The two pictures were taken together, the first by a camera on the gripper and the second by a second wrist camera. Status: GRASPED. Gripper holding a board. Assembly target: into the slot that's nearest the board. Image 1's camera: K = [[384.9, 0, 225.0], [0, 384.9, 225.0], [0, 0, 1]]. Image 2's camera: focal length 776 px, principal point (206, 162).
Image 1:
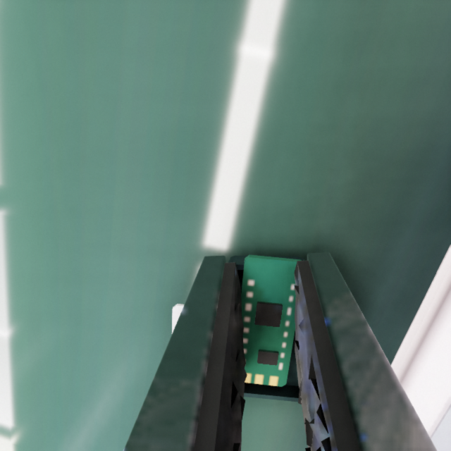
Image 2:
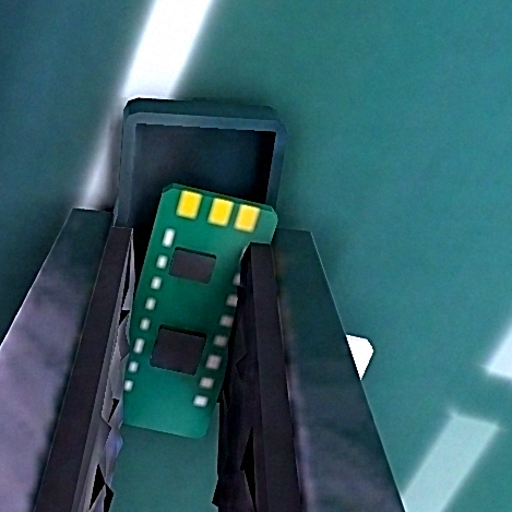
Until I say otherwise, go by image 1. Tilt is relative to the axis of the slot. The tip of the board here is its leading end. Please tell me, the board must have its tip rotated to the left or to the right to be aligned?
To the right.
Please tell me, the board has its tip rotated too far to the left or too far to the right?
Too far to the left.
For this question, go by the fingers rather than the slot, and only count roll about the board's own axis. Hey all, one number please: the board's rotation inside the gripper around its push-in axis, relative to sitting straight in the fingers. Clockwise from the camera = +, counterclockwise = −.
8°
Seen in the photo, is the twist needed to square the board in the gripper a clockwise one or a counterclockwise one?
It's a counterclockwise twist.
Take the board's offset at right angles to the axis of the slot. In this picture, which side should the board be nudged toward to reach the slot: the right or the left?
It should be nudged toward the right.
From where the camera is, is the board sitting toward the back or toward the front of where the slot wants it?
front
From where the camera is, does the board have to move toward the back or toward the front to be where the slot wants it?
back
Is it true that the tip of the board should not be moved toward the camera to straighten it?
No
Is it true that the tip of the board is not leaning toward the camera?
Yes
